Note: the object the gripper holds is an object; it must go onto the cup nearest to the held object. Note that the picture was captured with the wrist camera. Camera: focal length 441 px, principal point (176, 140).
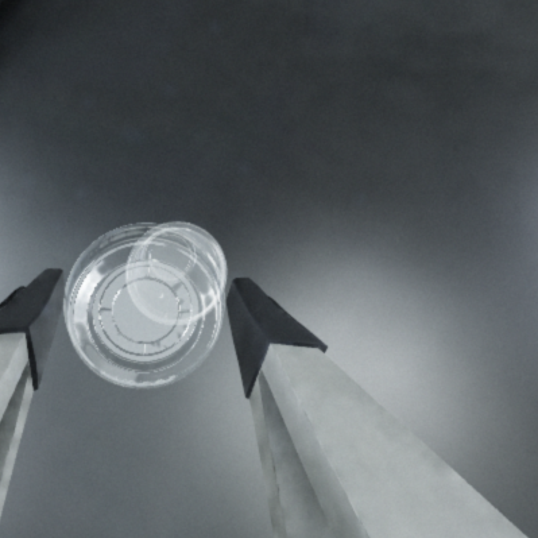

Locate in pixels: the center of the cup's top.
(177, 273)
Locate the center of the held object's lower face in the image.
(145, 303)
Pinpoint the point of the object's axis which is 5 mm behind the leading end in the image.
(145, 311)
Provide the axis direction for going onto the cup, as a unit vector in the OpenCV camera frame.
[-0.10, 0.05, 0.99]
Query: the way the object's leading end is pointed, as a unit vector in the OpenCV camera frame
[-0.07, -0.07, 0.99]
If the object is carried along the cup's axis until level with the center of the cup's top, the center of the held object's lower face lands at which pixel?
(141, 259)
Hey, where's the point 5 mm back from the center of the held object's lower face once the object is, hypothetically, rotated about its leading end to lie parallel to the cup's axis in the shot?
(145, 309)
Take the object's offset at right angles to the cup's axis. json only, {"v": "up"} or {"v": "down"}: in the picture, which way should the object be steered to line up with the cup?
{"v": "down"}
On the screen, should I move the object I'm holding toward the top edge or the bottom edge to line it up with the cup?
bottom
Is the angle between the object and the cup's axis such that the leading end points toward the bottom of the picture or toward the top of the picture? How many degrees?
7° up
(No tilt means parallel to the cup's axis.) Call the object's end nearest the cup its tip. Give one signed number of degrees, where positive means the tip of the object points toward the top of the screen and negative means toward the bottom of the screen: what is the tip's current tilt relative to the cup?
7
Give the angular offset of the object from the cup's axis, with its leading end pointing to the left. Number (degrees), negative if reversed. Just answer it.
-1
